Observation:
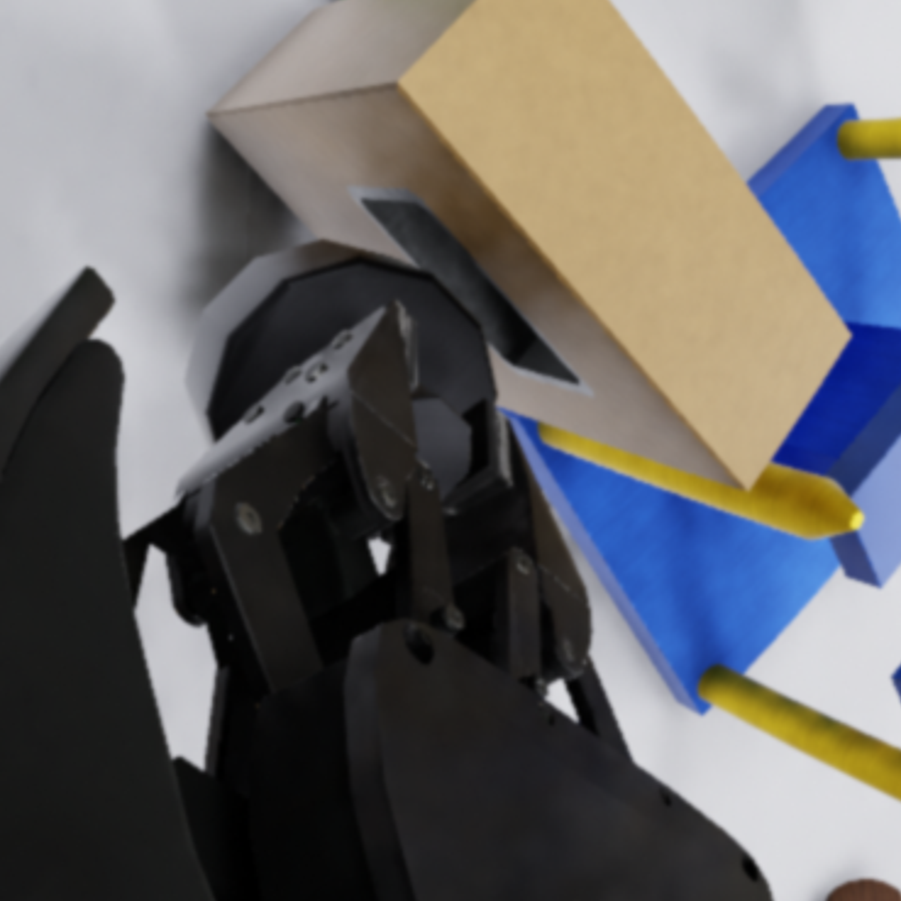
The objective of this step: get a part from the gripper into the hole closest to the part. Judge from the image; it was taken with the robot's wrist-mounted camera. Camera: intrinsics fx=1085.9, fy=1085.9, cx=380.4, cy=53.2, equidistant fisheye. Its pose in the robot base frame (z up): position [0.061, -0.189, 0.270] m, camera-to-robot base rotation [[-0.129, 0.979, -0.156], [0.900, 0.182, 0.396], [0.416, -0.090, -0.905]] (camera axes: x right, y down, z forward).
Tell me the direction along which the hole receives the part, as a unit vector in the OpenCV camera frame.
[0.65, -0.66, 0.37]
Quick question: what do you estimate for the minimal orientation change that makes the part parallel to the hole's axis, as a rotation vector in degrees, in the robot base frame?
[-4, -5, -1]
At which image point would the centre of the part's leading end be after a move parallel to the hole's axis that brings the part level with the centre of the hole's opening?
(447, 273)
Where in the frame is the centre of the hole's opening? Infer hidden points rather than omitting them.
(469, 292)
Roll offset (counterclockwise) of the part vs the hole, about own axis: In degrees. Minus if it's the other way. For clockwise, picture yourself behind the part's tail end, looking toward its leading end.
1.6
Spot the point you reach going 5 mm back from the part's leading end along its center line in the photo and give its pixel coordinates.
(417, 306)
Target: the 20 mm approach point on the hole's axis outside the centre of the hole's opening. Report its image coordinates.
(407, 362)
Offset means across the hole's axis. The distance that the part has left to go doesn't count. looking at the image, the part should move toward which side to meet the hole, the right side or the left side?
the right side
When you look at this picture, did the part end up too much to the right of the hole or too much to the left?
left
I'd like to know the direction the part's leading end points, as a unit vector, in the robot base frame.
[-0.80, 0.60, 0.11]
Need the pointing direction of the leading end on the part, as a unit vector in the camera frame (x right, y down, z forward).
[0.68, -0.68, 0.27]
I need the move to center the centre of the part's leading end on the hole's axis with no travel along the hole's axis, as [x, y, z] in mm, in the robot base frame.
[3.4, 4.4, 2.4]
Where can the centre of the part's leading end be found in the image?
(434, 289)
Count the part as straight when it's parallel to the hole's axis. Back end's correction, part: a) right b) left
a
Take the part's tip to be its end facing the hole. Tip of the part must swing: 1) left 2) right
1
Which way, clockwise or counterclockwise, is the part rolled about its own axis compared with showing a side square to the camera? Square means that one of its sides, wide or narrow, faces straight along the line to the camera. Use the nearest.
clockwise
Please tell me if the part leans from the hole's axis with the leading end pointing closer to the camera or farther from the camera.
closer
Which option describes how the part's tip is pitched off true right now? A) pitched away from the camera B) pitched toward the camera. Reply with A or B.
B
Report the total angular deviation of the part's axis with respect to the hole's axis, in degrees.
6.1°
